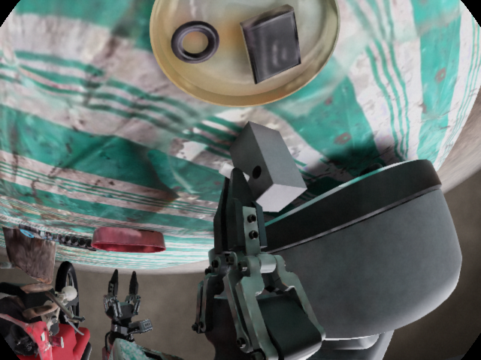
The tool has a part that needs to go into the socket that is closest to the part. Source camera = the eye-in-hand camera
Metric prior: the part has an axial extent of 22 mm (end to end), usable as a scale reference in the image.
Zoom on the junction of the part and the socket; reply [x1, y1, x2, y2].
[170, 130, 270, 230]
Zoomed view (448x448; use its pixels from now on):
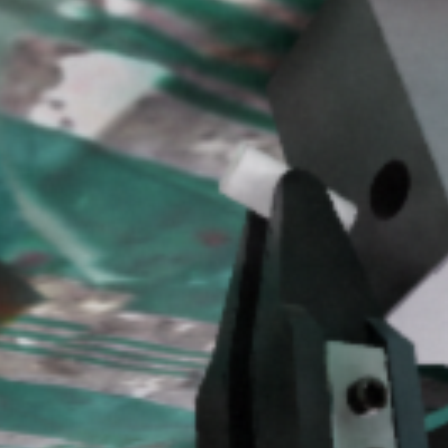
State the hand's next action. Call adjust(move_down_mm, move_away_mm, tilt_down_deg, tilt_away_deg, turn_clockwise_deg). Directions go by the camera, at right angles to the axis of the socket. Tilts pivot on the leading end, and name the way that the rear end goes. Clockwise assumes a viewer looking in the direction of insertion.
adjust(-7.9, -4.0, 18, -17, 0)
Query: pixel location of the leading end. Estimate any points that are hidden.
(342, 228)
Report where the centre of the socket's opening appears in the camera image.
(389, 189)
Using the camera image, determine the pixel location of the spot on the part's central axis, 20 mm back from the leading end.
(239, 175)
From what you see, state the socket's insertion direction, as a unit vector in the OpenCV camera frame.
[0.84, 0.12, 0.53]
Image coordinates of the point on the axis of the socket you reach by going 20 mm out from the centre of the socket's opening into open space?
(288, 172)
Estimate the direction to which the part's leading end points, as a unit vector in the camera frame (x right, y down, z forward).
[0.86, 0.44, 0.25]
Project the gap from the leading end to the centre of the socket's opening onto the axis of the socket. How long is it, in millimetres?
5.5 mm
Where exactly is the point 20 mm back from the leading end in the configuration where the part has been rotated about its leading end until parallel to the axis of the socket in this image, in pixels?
(239, 214)
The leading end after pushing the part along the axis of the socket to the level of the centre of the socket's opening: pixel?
(368, 232)
